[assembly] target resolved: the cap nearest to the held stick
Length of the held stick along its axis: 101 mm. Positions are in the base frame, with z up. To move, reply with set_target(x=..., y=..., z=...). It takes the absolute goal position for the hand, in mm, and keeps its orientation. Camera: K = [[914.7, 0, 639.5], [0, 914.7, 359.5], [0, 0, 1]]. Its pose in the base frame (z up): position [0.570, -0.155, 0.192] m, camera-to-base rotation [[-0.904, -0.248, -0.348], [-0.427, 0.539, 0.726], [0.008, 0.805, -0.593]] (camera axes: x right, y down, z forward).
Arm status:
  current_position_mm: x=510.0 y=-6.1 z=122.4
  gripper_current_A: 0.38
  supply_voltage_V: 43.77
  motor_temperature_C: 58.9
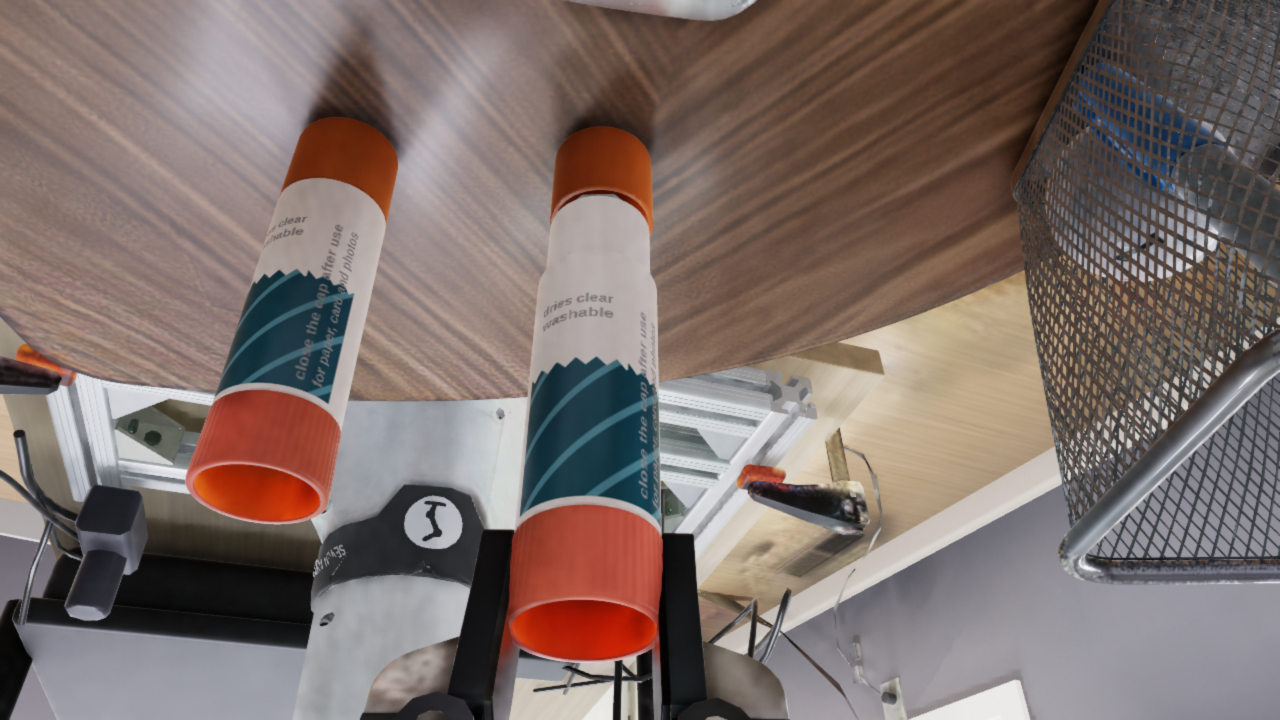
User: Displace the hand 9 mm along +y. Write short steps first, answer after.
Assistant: Now at x=510.0 y=-6.1 z=122.4
Move by x=0.0 y=9.0 z=0.0
x: 510.0 + 0.0 = 510.0
y: -6.1 + 9.0 = 2.9
z: 122.4 + 0.0 = 122.4
Answer: set_target(x=510.0, y=2.9, z=122.4)
